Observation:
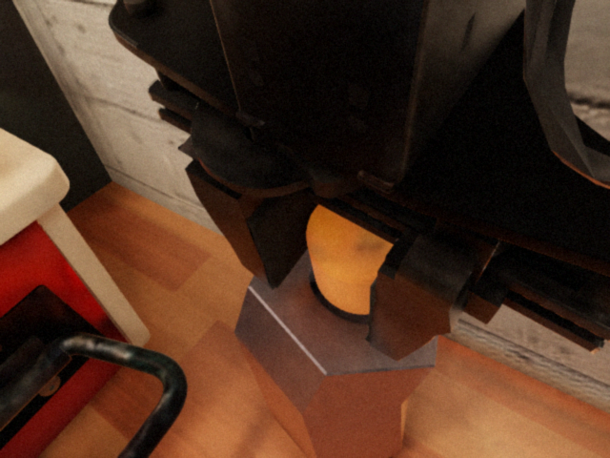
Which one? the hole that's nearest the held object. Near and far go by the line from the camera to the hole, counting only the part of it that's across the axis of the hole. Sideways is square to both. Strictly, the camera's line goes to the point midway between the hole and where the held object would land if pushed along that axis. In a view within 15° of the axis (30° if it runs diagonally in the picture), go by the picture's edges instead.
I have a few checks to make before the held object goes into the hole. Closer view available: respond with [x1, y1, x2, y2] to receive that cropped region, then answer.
[270, 190, 450, 370]
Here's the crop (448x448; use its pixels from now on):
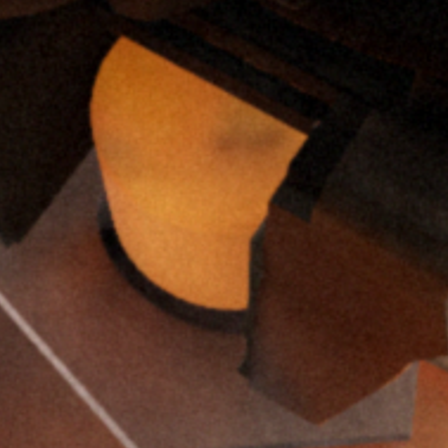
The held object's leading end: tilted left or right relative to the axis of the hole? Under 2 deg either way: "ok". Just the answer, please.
right
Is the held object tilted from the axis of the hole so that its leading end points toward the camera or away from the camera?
away
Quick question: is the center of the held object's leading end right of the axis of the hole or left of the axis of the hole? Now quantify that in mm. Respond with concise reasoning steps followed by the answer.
Leading end at x=227, y=201, hole at x=208, y=235
Gap along the axis ≈ 6.1 mm
Pushed straight in, it lands at x=210, y=233
Its miss has a component of 0.5 px right
Scale that way ≈ 8.4 px/mm
Offset = 0.5 / 8.4 = 0.1 mm
=> right, 0.1 mm
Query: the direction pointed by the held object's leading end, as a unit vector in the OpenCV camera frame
[0.11, 0.47, 0.88]
